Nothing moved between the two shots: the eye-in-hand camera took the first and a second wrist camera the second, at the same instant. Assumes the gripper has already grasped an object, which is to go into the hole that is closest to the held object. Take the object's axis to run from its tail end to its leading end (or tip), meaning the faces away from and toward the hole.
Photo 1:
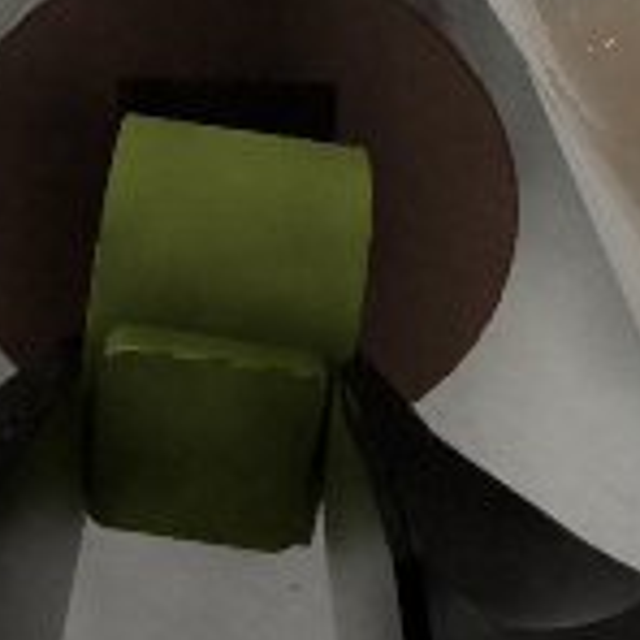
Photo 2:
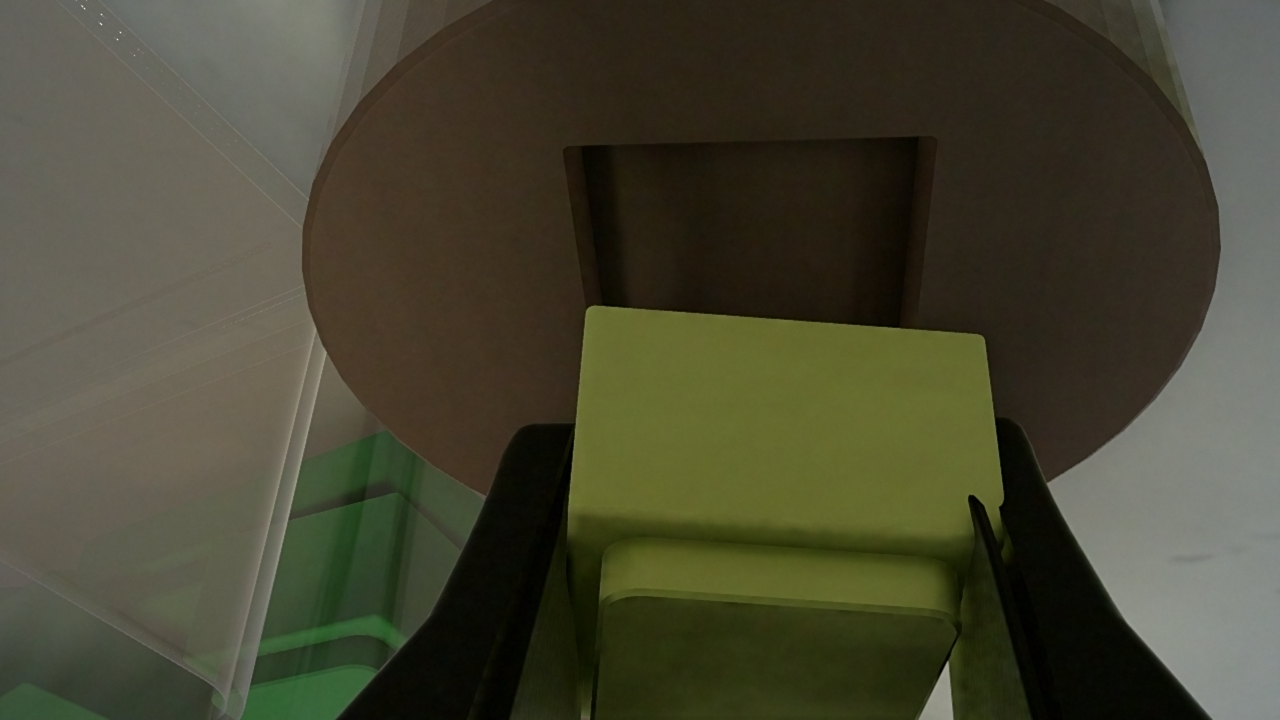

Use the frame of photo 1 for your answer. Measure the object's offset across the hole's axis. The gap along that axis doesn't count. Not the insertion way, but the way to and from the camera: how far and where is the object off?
0.8 mm too close to the camera
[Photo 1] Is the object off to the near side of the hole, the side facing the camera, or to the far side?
near
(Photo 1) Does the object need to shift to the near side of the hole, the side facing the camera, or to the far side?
far
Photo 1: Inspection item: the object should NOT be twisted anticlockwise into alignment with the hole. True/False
False
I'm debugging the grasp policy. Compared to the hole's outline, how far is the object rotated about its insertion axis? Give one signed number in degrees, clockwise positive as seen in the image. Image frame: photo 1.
7°
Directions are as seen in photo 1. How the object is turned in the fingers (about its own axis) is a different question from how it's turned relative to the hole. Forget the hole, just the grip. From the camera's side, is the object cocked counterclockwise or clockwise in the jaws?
clockwise
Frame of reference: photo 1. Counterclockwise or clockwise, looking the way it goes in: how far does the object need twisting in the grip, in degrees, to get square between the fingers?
counterclockwise, 8 degrees
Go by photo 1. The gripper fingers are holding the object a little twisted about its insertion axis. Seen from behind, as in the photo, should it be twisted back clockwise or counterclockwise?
Counterclockwise
